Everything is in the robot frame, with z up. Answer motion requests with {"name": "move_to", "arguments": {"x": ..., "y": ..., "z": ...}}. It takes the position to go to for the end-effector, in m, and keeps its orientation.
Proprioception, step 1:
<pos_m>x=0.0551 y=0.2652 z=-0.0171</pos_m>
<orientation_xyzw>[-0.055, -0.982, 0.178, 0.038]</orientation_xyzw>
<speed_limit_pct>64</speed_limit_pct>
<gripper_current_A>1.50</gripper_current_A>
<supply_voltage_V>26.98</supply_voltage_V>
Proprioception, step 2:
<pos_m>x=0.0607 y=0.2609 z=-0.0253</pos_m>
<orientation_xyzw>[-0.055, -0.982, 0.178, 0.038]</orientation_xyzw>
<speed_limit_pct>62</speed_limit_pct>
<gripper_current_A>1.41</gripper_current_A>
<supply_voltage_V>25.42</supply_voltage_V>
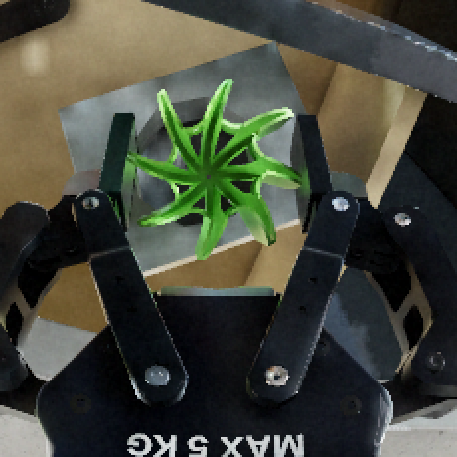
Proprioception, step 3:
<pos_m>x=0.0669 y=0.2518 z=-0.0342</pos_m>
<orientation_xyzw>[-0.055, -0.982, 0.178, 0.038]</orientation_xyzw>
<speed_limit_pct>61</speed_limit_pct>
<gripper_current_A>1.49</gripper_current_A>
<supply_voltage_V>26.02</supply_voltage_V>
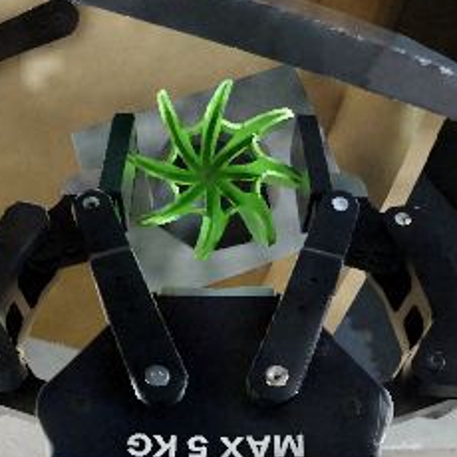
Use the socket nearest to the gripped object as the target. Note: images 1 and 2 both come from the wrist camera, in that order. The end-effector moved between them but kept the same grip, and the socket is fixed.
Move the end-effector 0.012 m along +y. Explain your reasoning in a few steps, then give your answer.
Now at x=0.0669 y=0.2518 z=-0.0342
Move by x=0.0000 y=0.0120 z=0.0000
x: 0.0669 + 0.0000 = 0.0669
y: 0.2518 + 0.0120 = 0.2638
z: -0.0342 + 0.0000 = -0.0342
Final answer: {"name": "move_to", "arguments": {"x": 0.0669, "y": 0.2638, "z": -0.0342}}
